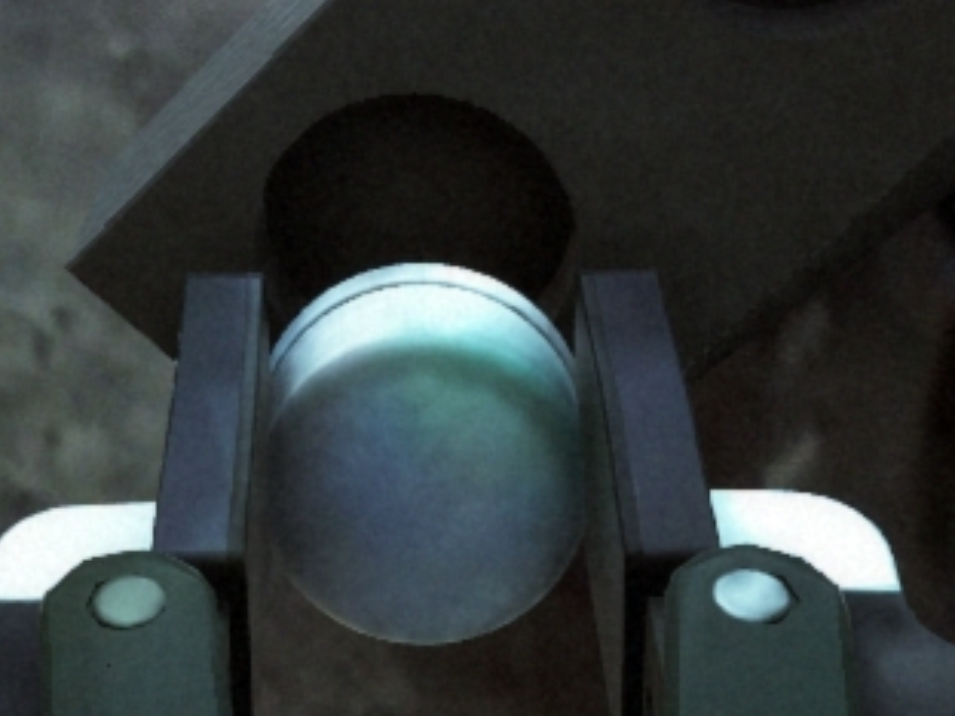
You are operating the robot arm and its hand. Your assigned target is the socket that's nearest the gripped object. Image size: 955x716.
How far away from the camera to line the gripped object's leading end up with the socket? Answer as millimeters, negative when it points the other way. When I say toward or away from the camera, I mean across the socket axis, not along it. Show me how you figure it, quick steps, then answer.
Leading end at [421, 420], socket at [414, 244]
Gap along the axis ≈ 14.1 mm
Pushed straight in, it lands at [426, 348]
Its miss has a component of 101.8 px away from the camera
Scale that way ≈ 9.8 px/mm
Offset = 101.8 / 9.8 = 10.4 mm
So: -10.4

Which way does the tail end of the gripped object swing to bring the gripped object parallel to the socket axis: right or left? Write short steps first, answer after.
Leading end at [421, 420]
10 mm back along its center line: [425, 465]
If it were straight, that would be at [417, 478]
The difference has a component of 7.8 px right
At about 12.07 px/mm, that's 7.8 / 12.07 = 0.6 mm
Its tail end leans asin(0.6 / 10) = 3° that way, so its leading end points left
So: Left

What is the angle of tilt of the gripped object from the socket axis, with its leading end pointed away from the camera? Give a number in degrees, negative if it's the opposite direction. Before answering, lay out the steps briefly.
If it were straight, the gripped object would be seen about 28° from end-on
It's seen about 22° from end-on
Its tail end leans 28 - 22 = 6° toward the camera, so its leading end points away from the camera
So: 6

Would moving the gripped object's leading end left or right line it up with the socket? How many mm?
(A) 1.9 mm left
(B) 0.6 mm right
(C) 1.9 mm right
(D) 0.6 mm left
A
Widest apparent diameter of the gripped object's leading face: 330 px
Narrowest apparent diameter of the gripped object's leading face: 309 px
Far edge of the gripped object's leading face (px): [409, 573]
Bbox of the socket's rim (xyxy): [255, 93, 576, 388]
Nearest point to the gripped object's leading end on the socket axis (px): [408, 310]
